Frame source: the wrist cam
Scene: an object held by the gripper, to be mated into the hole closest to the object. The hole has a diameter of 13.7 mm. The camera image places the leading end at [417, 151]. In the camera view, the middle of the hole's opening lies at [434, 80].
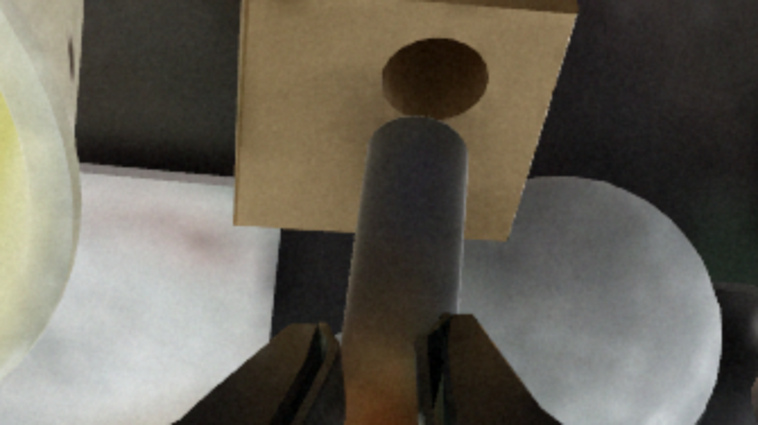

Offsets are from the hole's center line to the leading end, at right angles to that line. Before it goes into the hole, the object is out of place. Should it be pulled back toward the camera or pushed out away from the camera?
Pulled back
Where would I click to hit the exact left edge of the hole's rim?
[380, 85]
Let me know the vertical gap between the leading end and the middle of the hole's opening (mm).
10
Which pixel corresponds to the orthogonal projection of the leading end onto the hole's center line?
[439, 133]
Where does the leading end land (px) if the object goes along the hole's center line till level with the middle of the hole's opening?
[413, 98]
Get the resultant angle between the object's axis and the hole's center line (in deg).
7
